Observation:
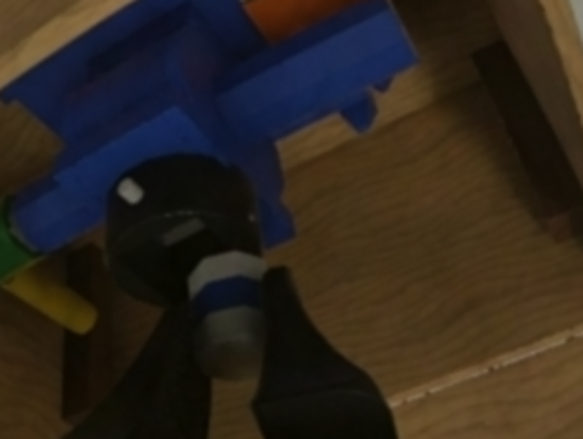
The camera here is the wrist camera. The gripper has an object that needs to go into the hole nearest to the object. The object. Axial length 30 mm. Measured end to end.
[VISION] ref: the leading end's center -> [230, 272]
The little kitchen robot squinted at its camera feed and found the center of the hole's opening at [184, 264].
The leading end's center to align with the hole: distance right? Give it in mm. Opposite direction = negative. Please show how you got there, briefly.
Leading end at [230, 272], hole at [184, 264]
Gap along the axis ≈ 5.7 mm
Pushed straight in, it lands at [228, 257]
Its miss has a component of 44.0 px right
Scale that way ≈ 3.5 px/mm
Offset = 44.0 / 3.5 = 12.6 mm
So: -12.6
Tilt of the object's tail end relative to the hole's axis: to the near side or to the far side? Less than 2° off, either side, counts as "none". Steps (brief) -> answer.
Leading end at [230, 272]
30 mm back along its center line: [240, 363]
If it were straight, that would be at [240, 363]
The difference has a component of 0.1 px to the near side
At about 1.99 px/mm, that's 0.1 / 1.99 = 0.1 mm
Its tail end leans asin(0.1 / 30) = 0° that way
So: none
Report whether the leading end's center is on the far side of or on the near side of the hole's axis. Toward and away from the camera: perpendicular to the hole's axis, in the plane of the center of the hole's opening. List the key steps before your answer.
Leading end at [230, 272], hole at [184, 264]
Gap along the axis ≈ 5.7 mm
Pushed straight in, it lands at [228, 257]
Its miss has a component of 3.8 px to the near side
Scale that way ≈ 2.19 px/mm
Offset = 3.8 / 2.19 = 1.7 mm
So: Near side
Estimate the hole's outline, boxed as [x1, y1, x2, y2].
[113, 216, 253, 306]
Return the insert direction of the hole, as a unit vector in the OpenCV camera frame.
[-0.09, -0.83, 0.56]
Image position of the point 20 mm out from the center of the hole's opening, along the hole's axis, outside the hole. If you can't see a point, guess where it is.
[188, 322]
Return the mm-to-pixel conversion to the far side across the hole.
2.2
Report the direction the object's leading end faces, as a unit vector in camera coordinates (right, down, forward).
[-0.09, -0.82, 0.56]
